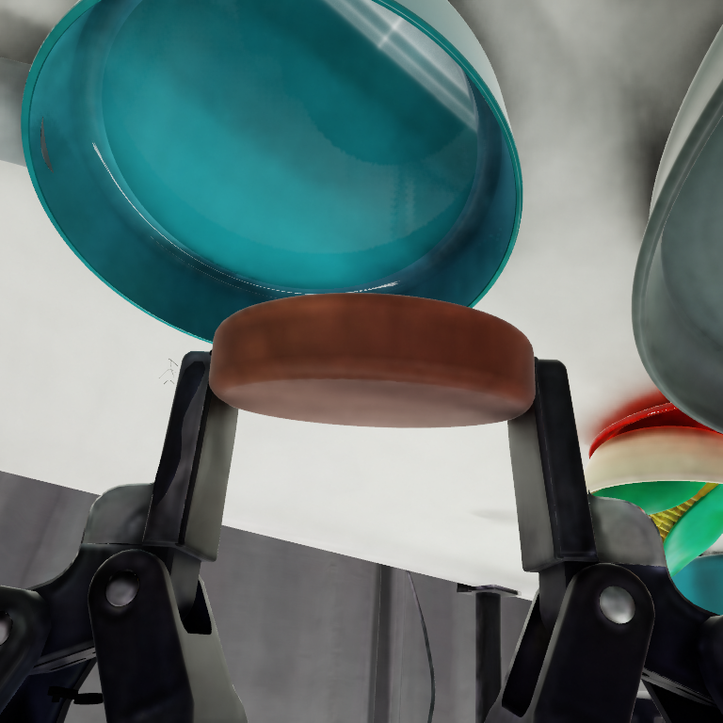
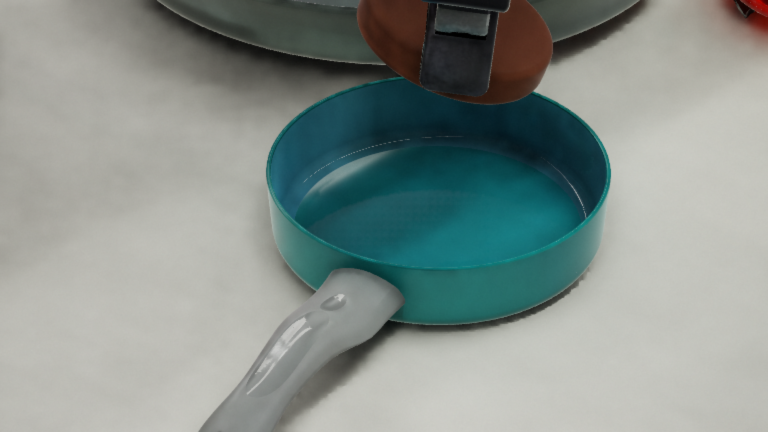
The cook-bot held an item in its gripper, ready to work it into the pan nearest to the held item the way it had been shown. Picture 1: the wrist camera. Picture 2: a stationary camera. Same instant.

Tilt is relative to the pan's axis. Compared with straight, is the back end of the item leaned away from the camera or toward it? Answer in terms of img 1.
Away from the camera
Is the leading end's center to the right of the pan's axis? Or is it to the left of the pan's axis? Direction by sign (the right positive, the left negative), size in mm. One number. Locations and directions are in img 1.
24.4
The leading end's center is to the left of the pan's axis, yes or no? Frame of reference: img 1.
no
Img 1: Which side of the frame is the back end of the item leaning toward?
Right
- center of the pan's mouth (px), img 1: [279, 233]
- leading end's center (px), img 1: [375, 345]
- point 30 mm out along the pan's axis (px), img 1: [259, 332]
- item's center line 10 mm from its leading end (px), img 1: [373, 392]
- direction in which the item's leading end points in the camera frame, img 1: [0.05, -0.97, 0.24]
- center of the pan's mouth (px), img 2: [438, 166]
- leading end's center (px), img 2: [448, 45]
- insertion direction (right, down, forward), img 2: [0.00, 0.81, 0.58]
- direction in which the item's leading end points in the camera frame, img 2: [-0.33, 0.75, 0.58]
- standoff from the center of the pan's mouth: 31.6 mm
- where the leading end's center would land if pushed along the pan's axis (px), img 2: [447, 125]
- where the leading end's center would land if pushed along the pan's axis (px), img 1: [381, 238]
